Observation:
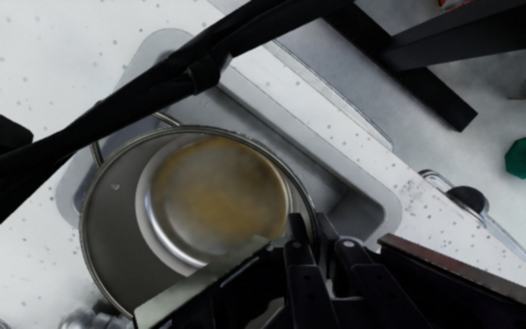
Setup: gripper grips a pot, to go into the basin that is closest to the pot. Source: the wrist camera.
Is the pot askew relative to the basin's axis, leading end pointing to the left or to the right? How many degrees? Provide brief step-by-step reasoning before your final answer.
Leading end at (220, 204)
50 mm back along its center line: (203, 236)
If it were straight, that would be at (208, 238)
The difference has a component of 6.0 px to the left
At about 1.73 px/mm, that's 6.0 / 1.73 = 3.5 mm
Its rear end leans asin(3.5 / 50) = 4° that way, so its leading end points to the right
Final answer: Right, 4°
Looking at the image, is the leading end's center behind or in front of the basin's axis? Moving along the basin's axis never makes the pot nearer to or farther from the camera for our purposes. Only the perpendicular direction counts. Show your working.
Leading end at (220, 204), basin at (231, 210)
Gap along the axis ≈ 19.0 mm
Pushed straight in, it lands at (224, 195)
Its miss has a component of 12.7 px toward the viewer
Scale that way ≈ 1.1 px/mm
Offset = 12.7 / 1.1 = 11.5 mm
Final answer: In front
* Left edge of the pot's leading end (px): (155, 184)
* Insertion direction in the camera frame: [-0.01, -0.26, 0.97]
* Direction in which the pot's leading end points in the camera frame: [0.05, -0.23, 0.97]
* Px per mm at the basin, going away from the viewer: 1.1
